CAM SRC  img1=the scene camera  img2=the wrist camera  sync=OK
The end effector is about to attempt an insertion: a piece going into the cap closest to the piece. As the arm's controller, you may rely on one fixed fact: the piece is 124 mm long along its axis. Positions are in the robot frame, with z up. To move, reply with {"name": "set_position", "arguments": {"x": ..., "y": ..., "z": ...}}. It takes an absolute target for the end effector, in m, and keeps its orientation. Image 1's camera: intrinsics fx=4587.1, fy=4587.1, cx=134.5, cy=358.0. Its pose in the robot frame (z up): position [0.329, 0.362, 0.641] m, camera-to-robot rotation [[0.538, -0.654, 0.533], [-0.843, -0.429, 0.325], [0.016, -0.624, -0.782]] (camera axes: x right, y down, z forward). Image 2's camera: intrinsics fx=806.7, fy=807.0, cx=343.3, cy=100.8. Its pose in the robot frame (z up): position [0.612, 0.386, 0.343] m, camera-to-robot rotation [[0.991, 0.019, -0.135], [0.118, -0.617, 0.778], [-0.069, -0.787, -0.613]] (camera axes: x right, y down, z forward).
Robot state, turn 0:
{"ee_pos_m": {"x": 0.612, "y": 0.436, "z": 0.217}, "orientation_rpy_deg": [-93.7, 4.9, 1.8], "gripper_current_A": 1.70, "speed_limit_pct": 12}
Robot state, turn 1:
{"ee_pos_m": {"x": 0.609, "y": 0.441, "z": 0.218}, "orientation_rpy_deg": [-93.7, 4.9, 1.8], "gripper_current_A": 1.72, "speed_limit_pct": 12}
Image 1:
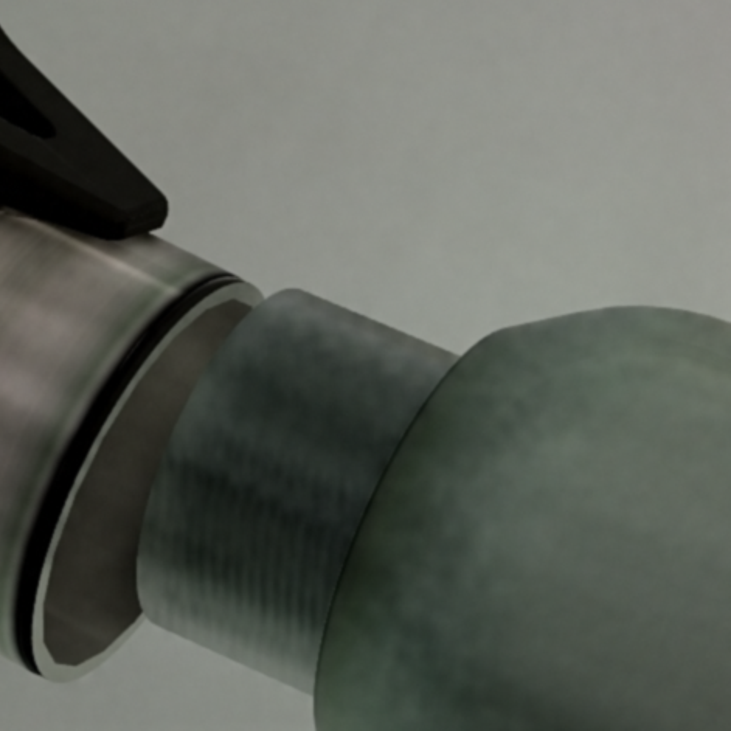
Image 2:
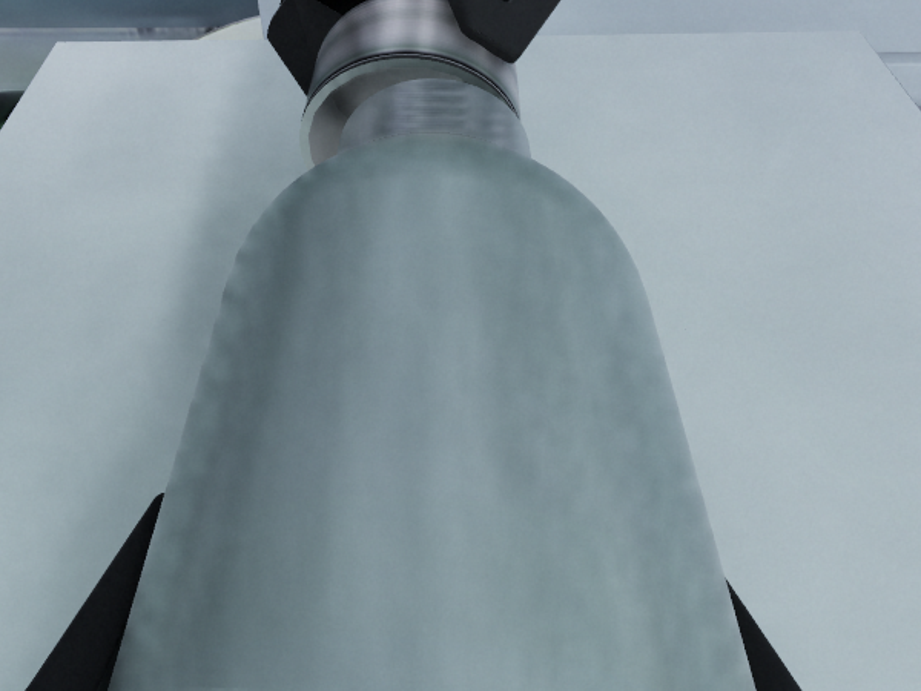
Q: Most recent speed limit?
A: 12%
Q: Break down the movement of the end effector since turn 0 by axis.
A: {"x": -0.003, "y": 0.005, "z": 0.001}
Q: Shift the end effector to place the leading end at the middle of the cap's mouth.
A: {"name": "set_position", "arguments": {"x": 0.603, "y": 0.448, "z": 0.215}}
